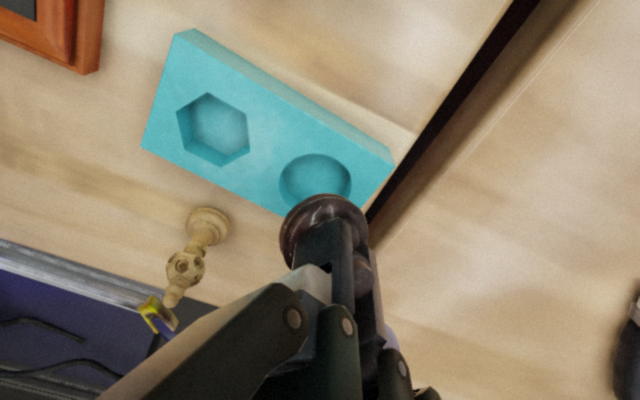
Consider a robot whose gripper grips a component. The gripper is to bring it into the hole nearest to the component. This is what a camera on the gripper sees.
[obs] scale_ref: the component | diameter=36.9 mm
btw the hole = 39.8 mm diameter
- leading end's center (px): (320, 232)
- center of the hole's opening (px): (315, 186)
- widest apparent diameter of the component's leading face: 86 px
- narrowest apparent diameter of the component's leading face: 71 px
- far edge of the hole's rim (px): (313, 216)
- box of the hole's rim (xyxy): [279, 153, 351, 216]
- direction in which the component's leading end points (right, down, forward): [-0.33, -0.34, 0.88]
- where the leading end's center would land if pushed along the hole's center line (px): (323, 181)
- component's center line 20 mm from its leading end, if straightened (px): (318, 266)
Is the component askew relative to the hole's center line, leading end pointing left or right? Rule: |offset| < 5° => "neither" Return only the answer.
left
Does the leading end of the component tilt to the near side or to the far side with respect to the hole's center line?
far side
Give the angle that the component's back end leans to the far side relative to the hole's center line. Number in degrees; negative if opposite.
-13.9
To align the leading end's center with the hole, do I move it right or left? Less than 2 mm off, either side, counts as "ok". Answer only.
left
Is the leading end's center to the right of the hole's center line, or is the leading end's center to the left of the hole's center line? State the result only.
right
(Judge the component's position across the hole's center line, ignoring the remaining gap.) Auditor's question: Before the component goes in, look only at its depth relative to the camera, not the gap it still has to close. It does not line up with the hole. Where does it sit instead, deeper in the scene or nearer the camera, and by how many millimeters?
Nearer the camera, 3.7 mm
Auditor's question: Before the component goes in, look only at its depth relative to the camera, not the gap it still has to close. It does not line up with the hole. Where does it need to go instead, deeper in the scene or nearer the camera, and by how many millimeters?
Deeper in the scene, 3.7 mm
